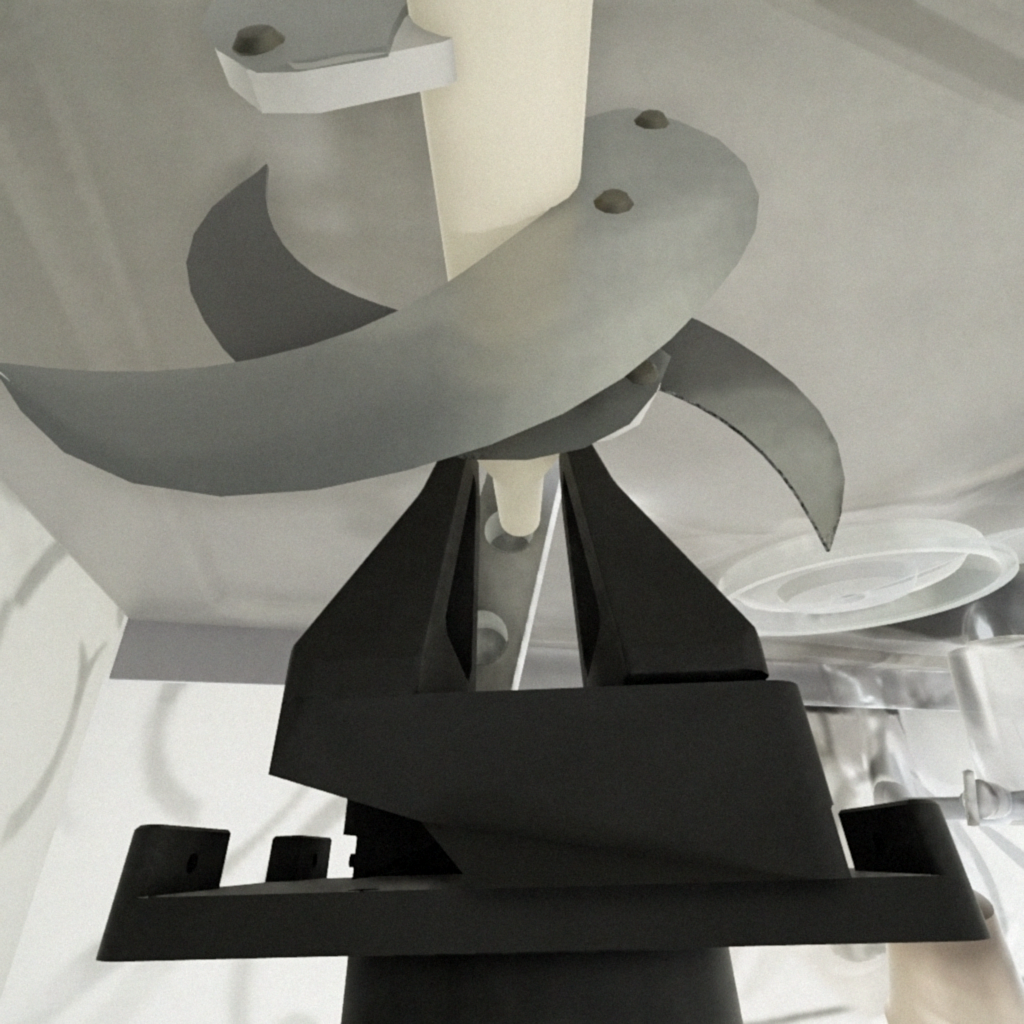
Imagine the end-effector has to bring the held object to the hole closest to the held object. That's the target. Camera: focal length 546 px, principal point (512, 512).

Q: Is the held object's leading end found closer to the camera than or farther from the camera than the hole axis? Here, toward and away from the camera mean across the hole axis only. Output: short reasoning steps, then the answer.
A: Leading end at (519, 519), hole at (509, 530)
Gap along the axis ≈ 3.0 mm
Pushed straight in, it lands at (519, 523)
Its miss has a component of 6.3 px farther from the camera
Scale that way ≈ 2.9 px/mm
Offset = 6.3 / 2.9 = 2.2 mm
Final answer: farther
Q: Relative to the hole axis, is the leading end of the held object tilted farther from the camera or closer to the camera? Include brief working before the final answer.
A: Leading end at (519, 519)
50 mm back along its center line: (515, 404)
If it were straight, that would be at (520, 416)
The difference has a component of 12.2 px farther from the camera
At about 3.53 px/mm, that's 12.2 / 3.53 = 3.5 mm
Its tail end leans asin(3.5 / 50) = 4° that way, so its leading end points closer to the camera
Final answer: closer
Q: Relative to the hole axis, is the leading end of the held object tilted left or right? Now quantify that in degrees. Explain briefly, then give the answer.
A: Leading end at (519, 519)
50 mm back along its center line: (515, 404)
If it were straight, that would be at (520, 416)
The difference has a component of 5.1 px left
At about 4.44 px/mm, that's 5.1 / 4.44 = 1.1 mm
Its tail end leans asin(1.1 / 50) = 1° that way, so its leading end points right
Final answer: right, 1°
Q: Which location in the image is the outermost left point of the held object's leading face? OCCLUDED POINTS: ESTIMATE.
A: (500, 519)
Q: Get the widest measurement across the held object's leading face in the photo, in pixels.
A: 40 px
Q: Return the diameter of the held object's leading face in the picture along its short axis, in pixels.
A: 34 px
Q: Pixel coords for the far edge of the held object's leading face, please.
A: (519, 502)
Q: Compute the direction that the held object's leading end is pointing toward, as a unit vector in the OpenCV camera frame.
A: [0.03, 0.53, 0.85]
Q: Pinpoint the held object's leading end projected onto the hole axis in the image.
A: (508, 525)
